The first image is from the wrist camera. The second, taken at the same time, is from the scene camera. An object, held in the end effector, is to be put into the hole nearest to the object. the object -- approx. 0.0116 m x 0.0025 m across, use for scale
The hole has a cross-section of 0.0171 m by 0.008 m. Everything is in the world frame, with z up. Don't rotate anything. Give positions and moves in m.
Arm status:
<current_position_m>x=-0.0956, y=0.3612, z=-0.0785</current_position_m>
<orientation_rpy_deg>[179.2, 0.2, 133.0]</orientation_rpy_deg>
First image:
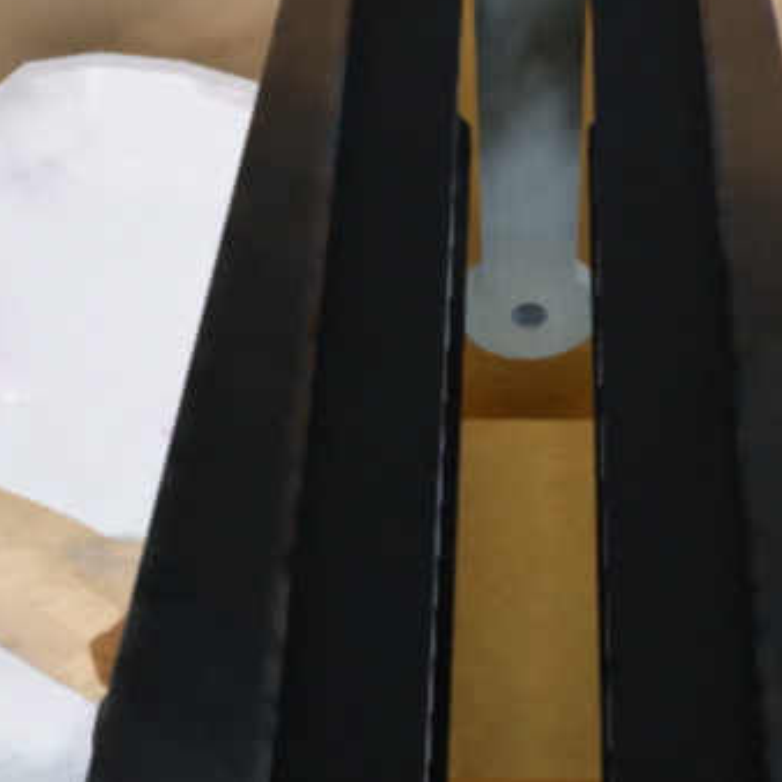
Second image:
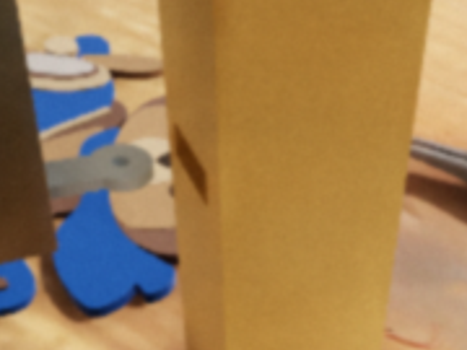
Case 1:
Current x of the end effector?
-0.0956
